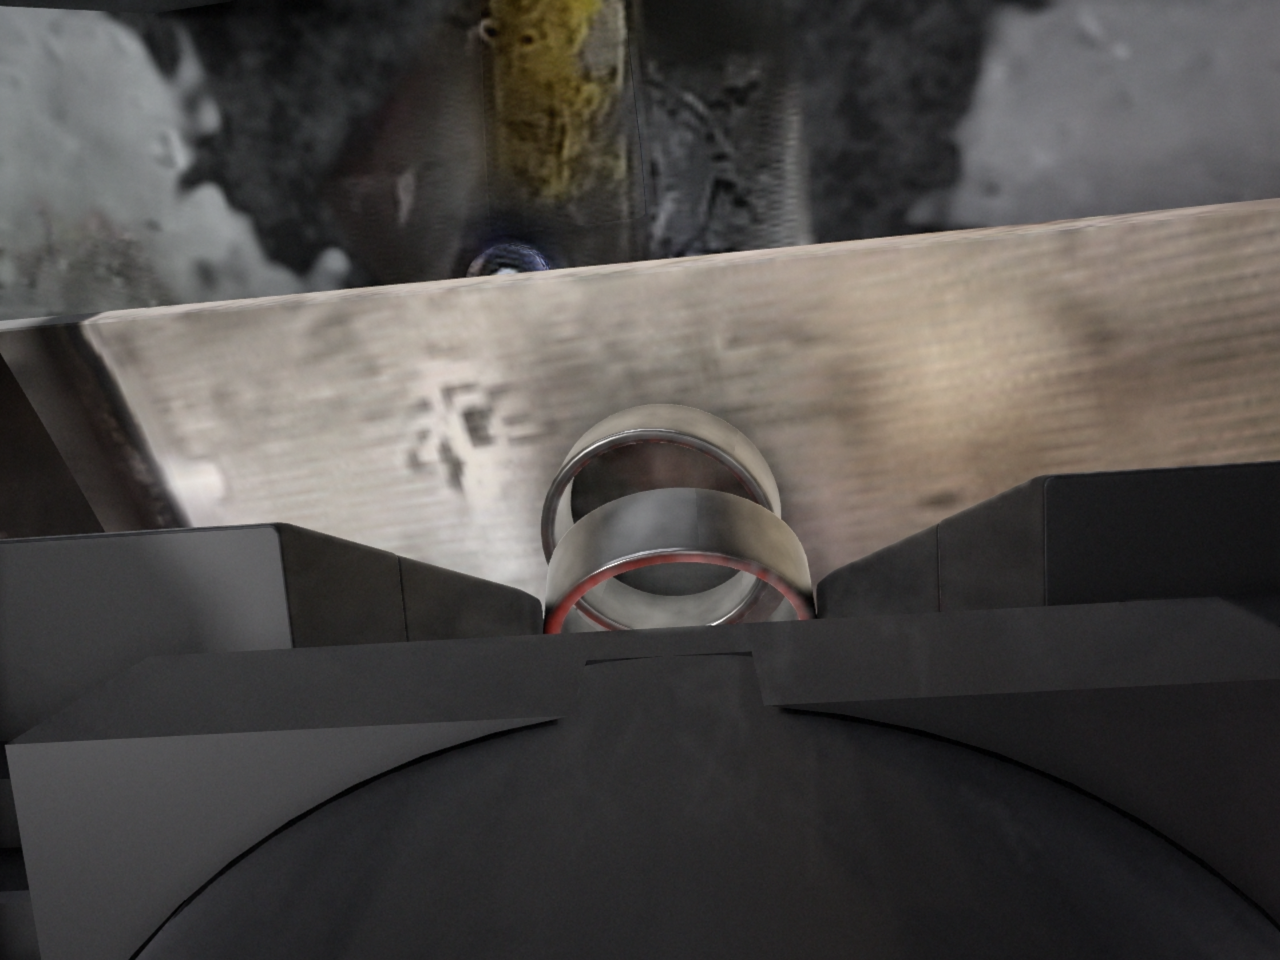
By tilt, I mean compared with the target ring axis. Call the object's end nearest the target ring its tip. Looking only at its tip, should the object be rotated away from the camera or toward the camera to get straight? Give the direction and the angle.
Away from the camera, 17.4°

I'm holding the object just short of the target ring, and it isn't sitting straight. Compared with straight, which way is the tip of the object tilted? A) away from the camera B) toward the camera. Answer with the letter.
B

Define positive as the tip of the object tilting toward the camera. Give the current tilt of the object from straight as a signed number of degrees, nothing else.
17.4

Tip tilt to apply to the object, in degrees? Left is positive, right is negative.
-12.8°

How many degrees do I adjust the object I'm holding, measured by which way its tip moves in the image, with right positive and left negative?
12.8°

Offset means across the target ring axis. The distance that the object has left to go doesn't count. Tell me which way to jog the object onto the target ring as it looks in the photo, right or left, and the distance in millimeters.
Left, 4 millimeters

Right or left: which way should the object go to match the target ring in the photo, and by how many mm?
Left, 4 mm
